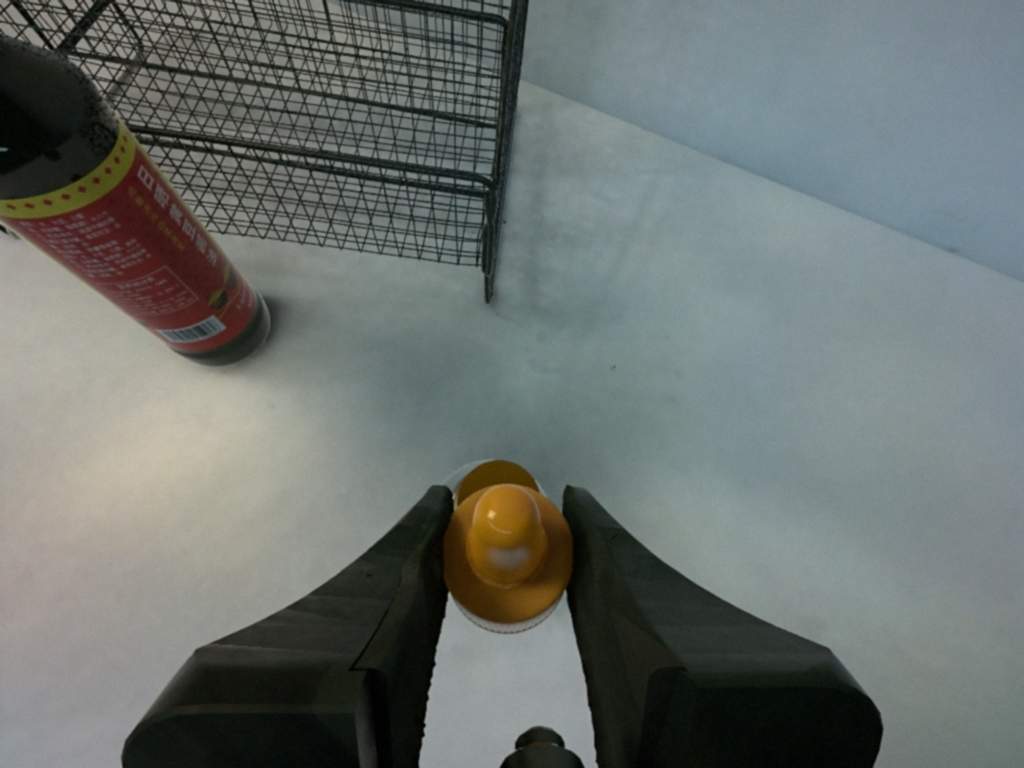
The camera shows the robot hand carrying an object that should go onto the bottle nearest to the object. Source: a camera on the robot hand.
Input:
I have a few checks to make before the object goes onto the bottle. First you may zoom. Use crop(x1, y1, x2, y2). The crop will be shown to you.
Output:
crop(360, 418, 710, 768)
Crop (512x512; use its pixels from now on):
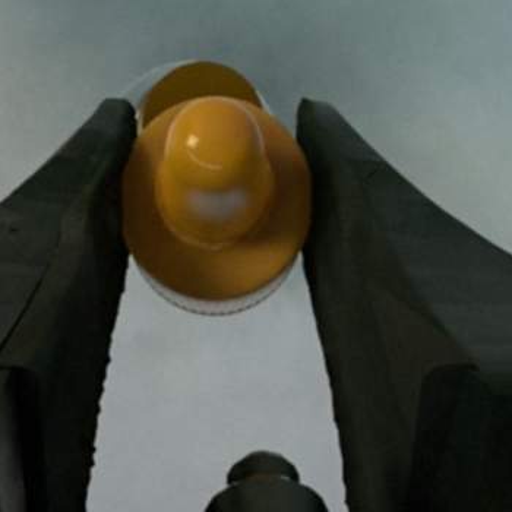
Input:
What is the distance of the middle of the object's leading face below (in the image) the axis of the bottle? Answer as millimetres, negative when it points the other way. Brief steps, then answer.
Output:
Lower end at (215, 215), bottle at (204, 122)
Gap along the axis ≈ 13.3 mm
Pushed straight on, it lands at (210, 216)
Its miss has a component of 93.7 px down in the image
Scale that way ≈ 5.27 px/mm
Offset = 93.7 / 5.27 = 17.8 mm
Answer: 17.8
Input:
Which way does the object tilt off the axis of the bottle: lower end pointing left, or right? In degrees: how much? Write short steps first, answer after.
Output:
Lower end at (215, 215)
30 mm back along its center line: (214, 169)
If it were straight, that would be at (232, 214)
The difference has a component of 17.4 px left
At about 7.39 px/mm, that's 17.4 / 7.39 = 2.4 mm
Its tail end leans asin(2.4 / 30) = 5° that way, so its lower end points right
Answer: 5° right
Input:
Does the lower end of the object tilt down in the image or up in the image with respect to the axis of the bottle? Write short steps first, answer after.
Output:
Lower end at (215, 215)
30 mm back along its center line: (214, 169)
If it were straight, that would be at (232, 214)
The difference has a component of 45.5 px up in the image
At about 7.91 px/mm, that's 45.5 / 7.91 = 5.8 mm
Its tail end leans asin(5.8 / 30) = 11° that way, so its lower end points down in the image
Answer: down
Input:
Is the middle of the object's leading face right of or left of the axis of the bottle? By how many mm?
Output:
1.4 mm right
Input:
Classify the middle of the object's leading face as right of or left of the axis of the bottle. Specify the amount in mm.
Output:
1.4 mm right
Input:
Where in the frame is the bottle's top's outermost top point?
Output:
(204, 60)
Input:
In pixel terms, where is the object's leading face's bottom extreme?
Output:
(215, 316)
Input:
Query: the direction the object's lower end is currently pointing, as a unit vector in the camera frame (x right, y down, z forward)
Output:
[-0.01, 0.55, 0.83]
